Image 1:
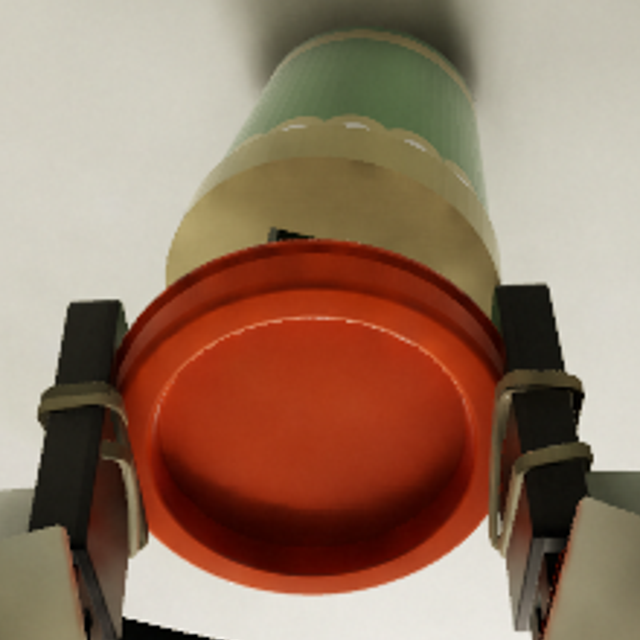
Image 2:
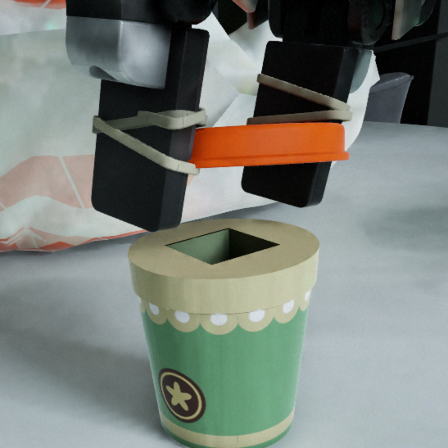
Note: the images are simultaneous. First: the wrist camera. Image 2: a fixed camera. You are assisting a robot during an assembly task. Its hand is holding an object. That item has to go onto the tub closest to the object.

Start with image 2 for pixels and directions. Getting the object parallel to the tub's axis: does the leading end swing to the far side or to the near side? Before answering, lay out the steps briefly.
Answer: If it were straight, the object would be seen about 79° from end-on
It's seen about 89° from end-on
Its tail end leans 89 - 79 = 10° to the far side, so its leading end points to the near side
Answer: Far side

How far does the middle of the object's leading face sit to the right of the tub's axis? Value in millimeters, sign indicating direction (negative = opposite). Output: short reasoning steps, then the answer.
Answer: Leading end at [229, 165], tub at [220, 245]
Gap along the axis ≈ 19.8 mm
Pushed straight on, it lands at [230, 246]
Its miss has a component of 10.1 px right
Scale that way ≈ 4.13 px/mm
Offset = 10.1 / 4.13 = 2.4 mm
Answer: +2.4

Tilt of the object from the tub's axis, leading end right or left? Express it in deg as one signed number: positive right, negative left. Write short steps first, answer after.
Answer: Leading end at [229, 165]
10 mm back along its center line: [229, 119]
If it were straight, that would be at [228, 120]
The difference has a component of 1.1 px right
At about 4.53 px/mm, that's 1.1 / 4.53 = 0.2 mm
Its tail end leans asin(0.2 / 10) = 1° that way, so its leading end points left
Answer: -1

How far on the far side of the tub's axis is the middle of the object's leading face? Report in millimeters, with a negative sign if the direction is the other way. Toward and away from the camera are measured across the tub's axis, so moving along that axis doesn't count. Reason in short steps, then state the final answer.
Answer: Image 2: leading end at [229, 165], tub at [220, 245]
Image 1: leading end at [312, 419], tub at [331, 303]
Let g be the gap along the axis, d the offset away from image 2's camera, and s the offset to the right in image 2
s ≈ 2.4 mm
In image 2 it looks 18.2 mm out along the axis: 0.95 g + 0.31 d = 18.2
In image 1 it looks 14.7 mm out along the axis: 0.62 g - 0.61 d + 0.49 s = 14.7
Solving: g = 19.8 mm, d = -2.0 mm
Answer: -2.0

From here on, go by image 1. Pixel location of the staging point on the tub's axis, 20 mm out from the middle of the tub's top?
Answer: [309, 402]

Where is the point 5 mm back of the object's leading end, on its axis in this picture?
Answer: [312, 444]

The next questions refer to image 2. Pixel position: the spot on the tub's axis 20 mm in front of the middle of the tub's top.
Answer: [218, 163]

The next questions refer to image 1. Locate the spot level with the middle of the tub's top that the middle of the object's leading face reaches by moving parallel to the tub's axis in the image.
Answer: [333, 321]

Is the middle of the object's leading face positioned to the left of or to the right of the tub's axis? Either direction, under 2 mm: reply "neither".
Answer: neither

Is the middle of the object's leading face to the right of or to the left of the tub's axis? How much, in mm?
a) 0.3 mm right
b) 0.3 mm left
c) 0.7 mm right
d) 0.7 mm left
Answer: c
